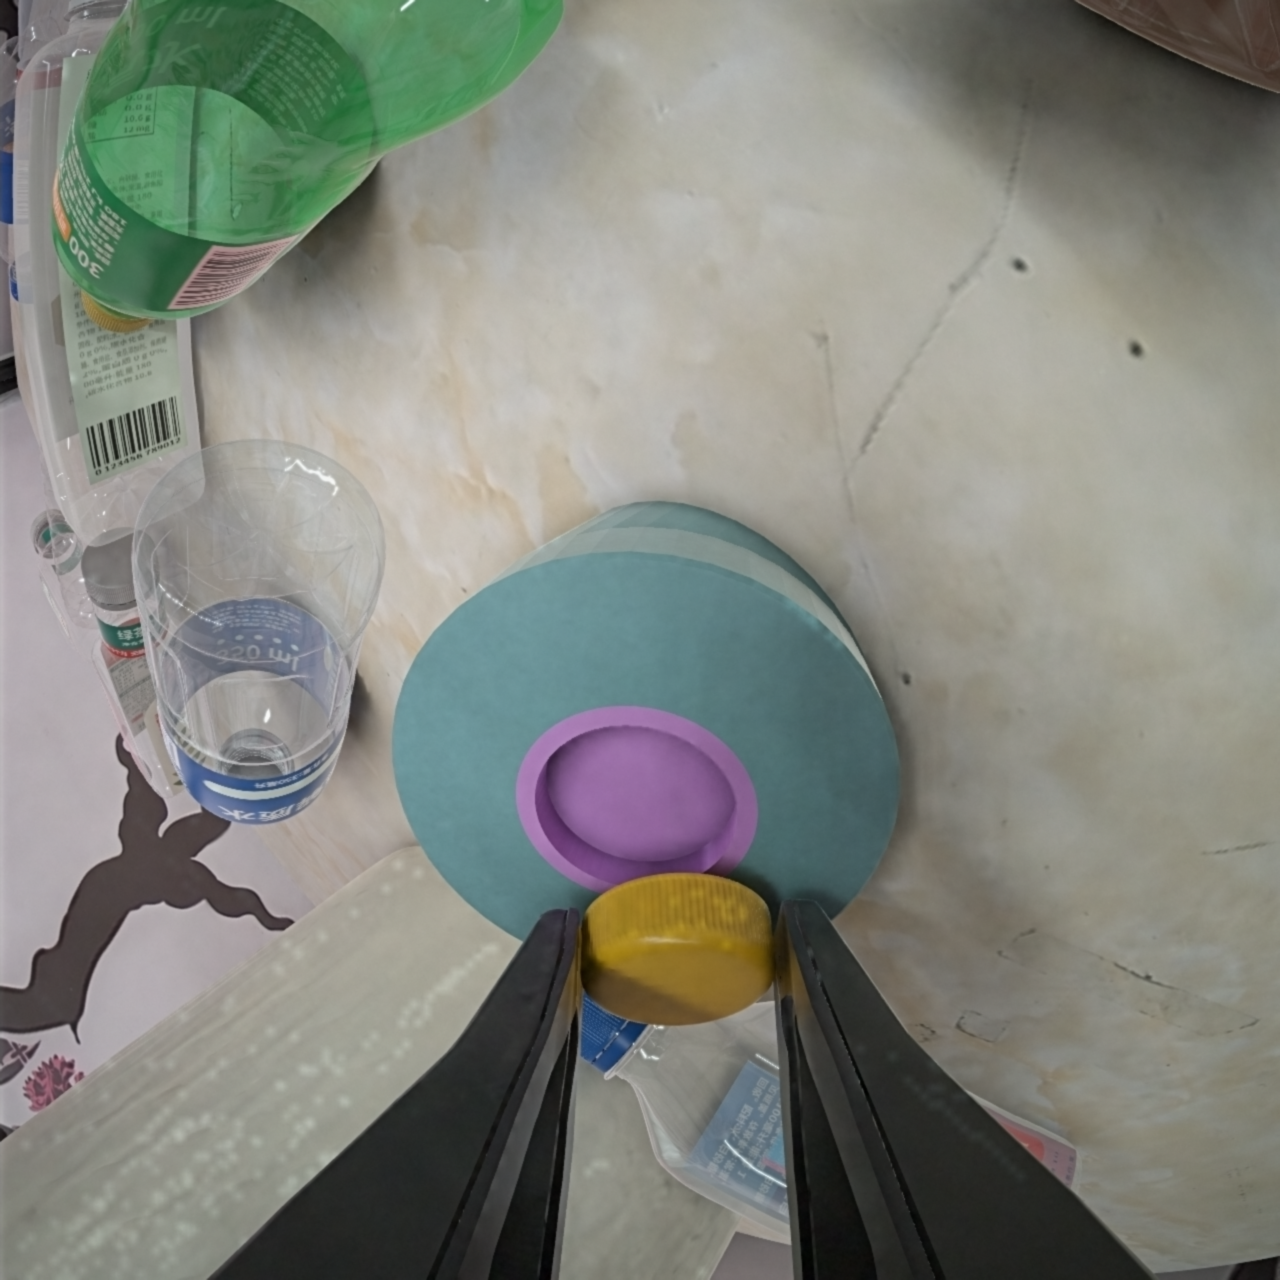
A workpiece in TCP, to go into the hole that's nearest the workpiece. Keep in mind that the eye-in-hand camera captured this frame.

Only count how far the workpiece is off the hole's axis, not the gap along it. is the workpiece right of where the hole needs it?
yes
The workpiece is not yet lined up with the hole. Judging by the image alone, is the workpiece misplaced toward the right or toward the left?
Toward the right
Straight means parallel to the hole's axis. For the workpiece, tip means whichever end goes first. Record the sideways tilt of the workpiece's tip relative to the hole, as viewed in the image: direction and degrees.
Left, 8°
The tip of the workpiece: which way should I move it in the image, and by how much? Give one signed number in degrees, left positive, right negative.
-8°
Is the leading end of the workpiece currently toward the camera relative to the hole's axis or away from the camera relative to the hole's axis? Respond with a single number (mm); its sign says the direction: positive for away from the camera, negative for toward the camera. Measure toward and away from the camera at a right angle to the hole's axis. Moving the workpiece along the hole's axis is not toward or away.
17.1
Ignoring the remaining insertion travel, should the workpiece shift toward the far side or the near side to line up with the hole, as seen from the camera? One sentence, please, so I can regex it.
It should shift toward the near side.
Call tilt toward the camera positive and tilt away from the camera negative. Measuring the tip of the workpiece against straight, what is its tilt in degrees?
+8°
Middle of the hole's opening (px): (634, 814)
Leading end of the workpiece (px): (676, 929)
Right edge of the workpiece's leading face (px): (768, 930)
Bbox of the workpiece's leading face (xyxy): [582, 871, 769, 974]
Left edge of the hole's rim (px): (534, 796)
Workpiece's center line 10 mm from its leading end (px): (678, 982)
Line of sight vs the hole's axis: 38 degrees
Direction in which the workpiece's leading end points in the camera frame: [0.00, -0.51, 0.86]
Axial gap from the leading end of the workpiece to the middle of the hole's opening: 6.3 mm
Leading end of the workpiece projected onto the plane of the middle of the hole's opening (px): (679, 902)
